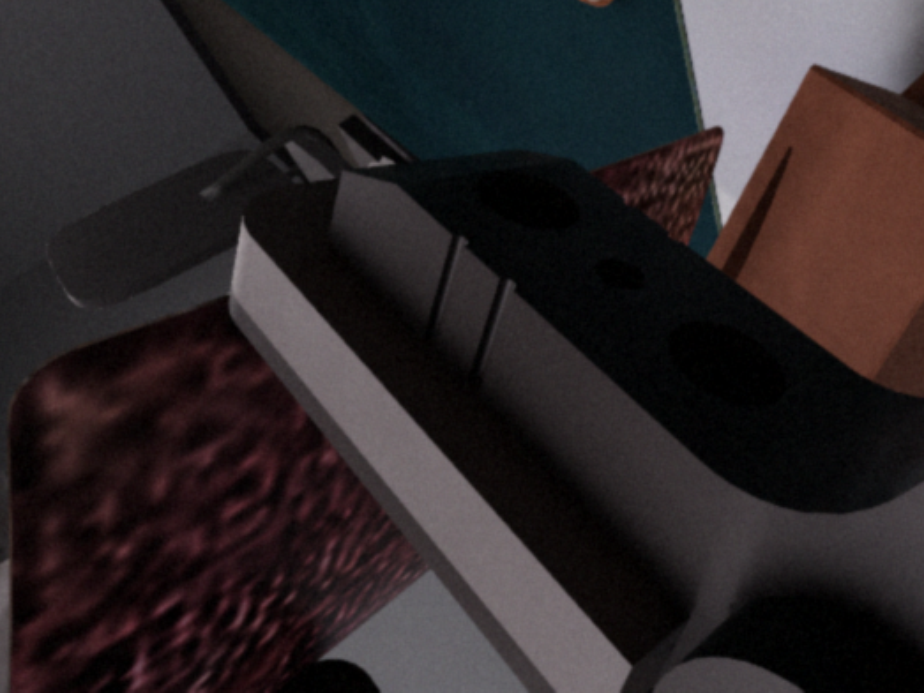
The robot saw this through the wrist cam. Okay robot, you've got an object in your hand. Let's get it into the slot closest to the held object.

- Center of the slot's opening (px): (709, 310)
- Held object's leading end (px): (662, 291)
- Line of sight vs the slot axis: 41°
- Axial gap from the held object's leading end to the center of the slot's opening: 10 mm
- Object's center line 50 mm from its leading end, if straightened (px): (344, 284)
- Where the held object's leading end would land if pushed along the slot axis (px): (706, 292)

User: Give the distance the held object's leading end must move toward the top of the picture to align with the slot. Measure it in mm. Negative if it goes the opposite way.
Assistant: -3

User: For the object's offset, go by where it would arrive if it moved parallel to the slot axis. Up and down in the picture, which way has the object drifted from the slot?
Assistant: Up

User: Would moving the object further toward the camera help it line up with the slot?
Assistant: Yes

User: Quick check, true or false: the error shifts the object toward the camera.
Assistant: False

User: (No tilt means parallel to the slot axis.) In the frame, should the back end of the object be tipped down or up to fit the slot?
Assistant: up

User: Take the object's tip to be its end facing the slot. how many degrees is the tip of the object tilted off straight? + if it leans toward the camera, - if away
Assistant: -14°
